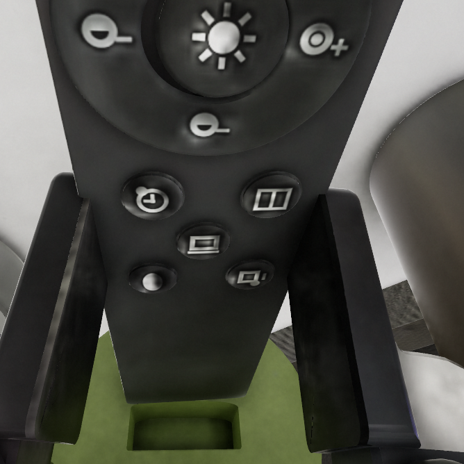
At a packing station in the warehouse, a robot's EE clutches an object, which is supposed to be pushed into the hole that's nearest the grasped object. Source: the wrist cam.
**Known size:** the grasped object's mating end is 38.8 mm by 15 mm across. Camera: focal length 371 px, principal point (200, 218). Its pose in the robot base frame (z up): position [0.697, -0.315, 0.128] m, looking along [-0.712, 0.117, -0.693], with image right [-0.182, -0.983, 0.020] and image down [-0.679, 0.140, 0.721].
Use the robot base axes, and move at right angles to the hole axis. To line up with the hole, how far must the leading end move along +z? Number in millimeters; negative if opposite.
9
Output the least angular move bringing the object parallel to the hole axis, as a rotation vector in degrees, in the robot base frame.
[0, -1, 0]
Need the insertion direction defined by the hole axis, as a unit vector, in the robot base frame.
[-0.97, 0.23, 0.00]
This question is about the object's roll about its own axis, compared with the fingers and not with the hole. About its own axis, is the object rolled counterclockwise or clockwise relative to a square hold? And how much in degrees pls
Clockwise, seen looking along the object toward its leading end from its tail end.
5.1° counterclockwise
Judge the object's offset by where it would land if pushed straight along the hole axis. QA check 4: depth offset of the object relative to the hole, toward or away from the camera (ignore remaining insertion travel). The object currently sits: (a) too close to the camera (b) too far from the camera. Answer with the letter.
b
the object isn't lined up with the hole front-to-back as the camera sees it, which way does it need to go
forward, toward the camera
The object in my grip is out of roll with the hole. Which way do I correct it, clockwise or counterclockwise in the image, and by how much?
Clockwise, by 3.2°.
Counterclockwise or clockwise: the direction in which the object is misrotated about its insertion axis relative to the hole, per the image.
counterclockwise
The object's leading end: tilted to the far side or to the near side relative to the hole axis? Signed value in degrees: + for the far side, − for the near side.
-1.3
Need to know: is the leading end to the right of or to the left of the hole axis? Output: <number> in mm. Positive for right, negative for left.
-1
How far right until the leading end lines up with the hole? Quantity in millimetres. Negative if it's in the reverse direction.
1
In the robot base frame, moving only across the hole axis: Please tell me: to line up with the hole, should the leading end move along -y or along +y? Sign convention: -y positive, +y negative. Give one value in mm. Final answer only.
0
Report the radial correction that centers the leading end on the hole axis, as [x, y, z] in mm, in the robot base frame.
[0.0, -0.1, 9.1]
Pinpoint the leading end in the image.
(185, 378)
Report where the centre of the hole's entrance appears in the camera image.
(184, 424)
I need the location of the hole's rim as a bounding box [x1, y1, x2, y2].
[126, 400, 241, 450]
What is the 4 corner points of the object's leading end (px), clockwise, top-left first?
(129, 359), (238, 354), (245, 398), (126, 405)
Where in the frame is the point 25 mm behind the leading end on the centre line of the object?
(188, 343)
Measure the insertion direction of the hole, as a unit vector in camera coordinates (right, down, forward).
[-0.05, 0.69, 0.72]
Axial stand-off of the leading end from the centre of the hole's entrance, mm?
Unclear from nearly end-on: roughly 11 to 27 mm. A side view would help.
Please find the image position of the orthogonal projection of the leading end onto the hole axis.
(186, 407)
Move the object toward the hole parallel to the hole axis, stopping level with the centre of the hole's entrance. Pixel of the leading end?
(184, 397)
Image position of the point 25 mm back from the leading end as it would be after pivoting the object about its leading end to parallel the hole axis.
(188, 345)
